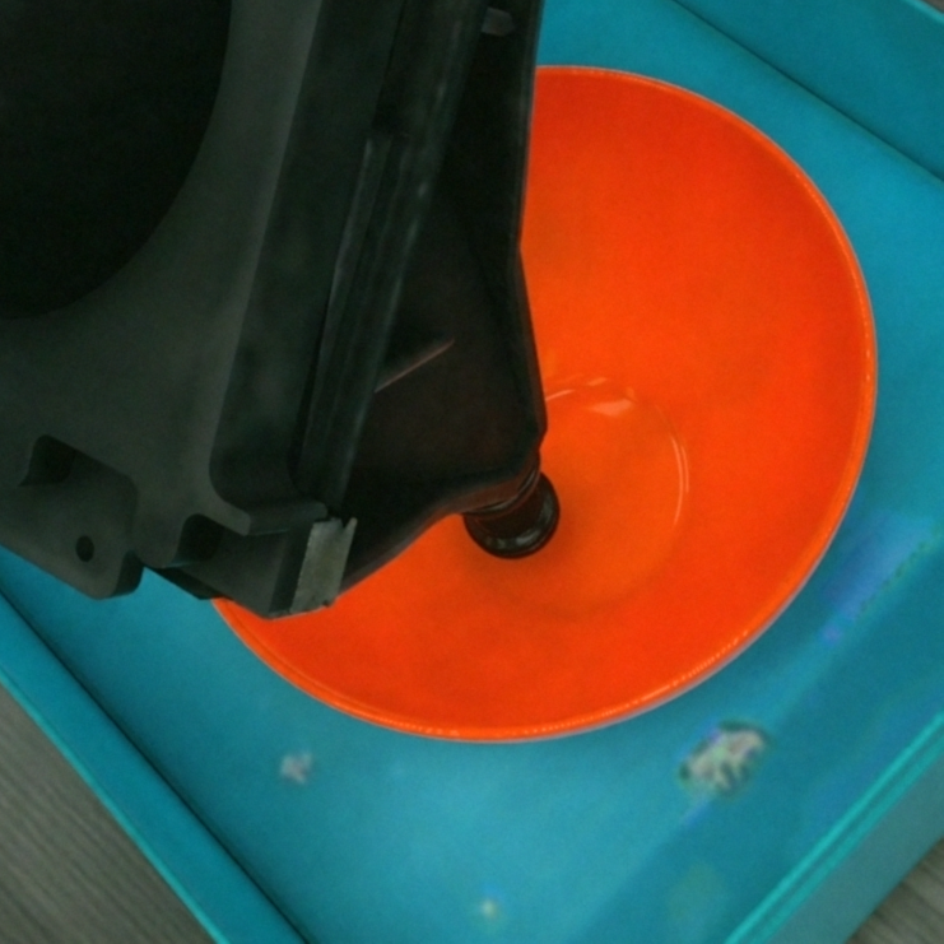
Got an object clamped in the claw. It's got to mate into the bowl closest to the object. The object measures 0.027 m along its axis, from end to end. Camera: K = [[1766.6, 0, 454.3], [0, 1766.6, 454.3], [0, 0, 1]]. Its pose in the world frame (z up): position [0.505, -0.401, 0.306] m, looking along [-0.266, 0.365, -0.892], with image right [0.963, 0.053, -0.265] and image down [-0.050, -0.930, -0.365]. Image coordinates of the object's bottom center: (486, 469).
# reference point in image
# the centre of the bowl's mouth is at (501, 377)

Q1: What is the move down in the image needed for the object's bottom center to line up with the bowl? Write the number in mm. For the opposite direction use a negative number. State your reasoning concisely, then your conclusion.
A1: Bottom at (486, 469), bowl at (501, 377)
Gap along the axis ≈ 1.0 mm
Pushed straight in, it lands at (488, 471)
Its miss has a component of 92.7 px down in the image
Scale that way ≈ 5.96 px/mm
Offset = 92.7 / 5.96 = 15.6 mm
So: -15.6

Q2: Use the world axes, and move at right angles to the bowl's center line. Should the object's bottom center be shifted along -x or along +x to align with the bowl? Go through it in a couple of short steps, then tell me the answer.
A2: Move right ≈ 2.1 mm, along [1.00, 0.05, 0.00]
Move down in the image ≈ -15.5 mm, along [0.05, -1.00, 0.00]
x: 2.1 × 1.0 + -15.5 × 0.05 = 1.3 mm
So: +x

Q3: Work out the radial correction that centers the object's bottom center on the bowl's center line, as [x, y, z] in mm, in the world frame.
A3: [1.3, 15.6, 0.0]

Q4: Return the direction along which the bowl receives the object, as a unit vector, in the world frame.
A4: [0.00, 0.00, -1.00]

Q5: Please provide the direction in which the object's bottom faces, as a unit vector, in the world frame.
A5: [-0.02, -0.07, -1.00]

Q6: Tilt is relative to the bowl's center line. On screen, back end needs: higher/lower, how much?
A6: Lower, 4°

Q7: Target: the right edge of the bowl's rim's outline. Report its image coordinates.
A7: (864, 335)

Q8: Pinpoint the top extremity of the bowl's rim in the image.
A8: (497, 77)

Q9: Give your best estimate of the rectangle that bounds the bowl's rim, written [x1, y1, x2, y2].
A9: [171, 73, 862, 724]

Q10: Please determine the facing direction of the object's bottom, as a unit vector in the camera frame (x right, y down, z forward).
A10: [0.24, 0.43, 0.87]

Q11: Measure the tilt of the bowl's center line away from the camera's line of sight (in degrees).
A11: 28°
